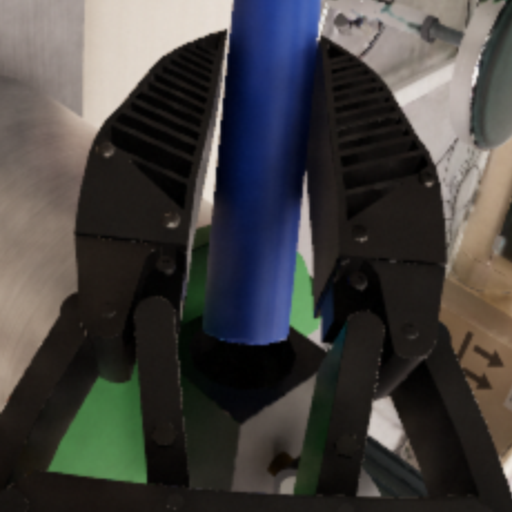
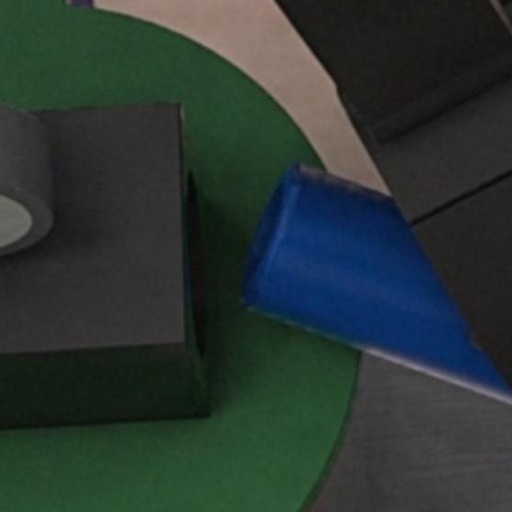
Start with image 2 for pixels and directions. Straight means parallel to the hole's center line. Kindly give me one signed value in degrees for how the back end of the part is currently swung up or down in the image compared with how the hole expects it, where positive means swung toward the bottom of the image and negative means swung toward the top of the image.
+23.5°
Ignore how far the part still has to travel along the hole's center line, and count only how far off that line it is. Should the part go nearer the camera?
No
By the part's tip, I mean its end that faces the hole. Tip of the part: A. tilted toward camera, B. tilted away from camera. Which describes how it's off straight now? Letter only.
A
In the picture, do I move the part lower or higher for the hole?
Move it lower in the picture.
